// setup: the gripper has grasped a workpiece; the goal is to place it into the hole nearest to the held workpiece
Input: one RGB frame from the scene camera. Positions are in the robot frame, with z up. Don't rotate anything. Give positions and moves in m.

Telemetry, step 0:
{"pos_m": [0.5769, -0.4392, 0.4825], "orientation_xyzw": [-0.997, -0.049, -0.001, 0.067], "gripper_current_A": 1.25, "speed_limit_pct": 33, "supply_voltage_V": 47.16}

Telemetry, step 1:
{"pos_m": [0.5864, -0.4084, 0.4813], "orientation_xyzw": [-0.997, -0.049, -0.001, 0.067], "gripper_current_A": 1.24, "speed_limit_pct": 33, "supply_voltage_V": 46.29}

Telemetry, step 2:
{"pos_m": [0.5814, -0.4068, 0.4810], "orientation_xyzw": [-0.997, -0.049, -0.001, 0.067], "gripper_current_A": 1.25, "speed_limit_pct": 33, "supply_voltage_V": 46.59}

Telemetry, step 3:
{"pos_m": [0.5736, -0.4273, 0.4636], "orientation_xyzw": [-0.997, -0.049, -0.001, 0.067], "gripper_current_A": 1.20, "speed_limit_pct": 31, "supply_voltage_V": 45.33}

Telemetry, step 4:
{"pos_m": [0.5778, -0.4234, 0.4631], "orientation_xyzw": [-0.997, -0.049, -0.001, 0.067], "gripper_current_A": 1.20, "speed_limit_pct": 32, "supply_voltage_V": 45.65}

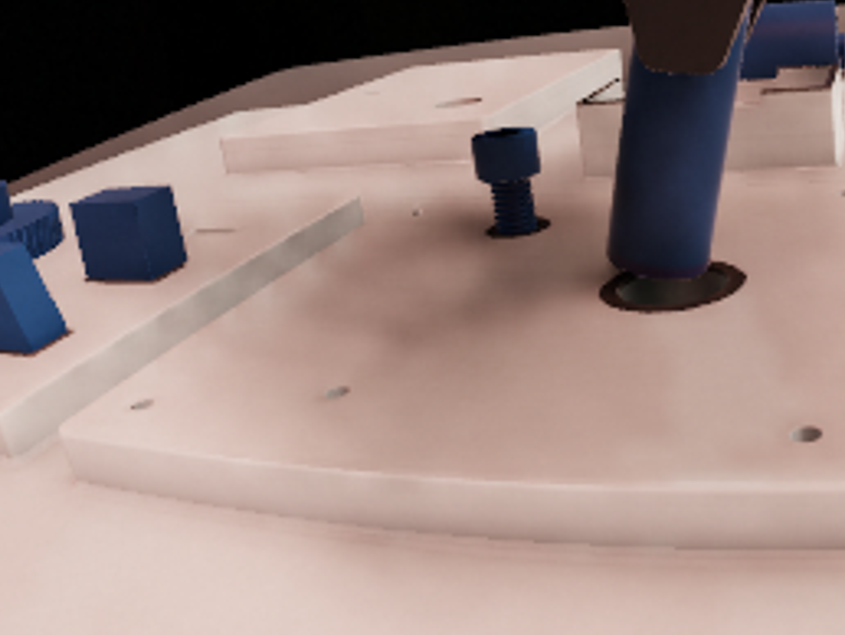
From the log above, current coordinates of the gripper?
[0.5778, -0.4234, 0.4631]
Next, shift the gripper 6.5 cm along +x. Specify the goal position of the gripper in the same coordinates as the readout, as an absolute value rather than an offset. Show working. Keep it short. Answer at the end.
Now at [0.5778, -0.4234, 0.4631]
Move by [0.0650, 0.0000, 0.0000]
x: 0.5778 + 0.0650 = 0.6428
y: -0.4234 + 0.0000 = -0.4234
z: 0.4631 + 0.0000 = 0.4631
Answer: [0.6428, -0.4234, 0.4631]
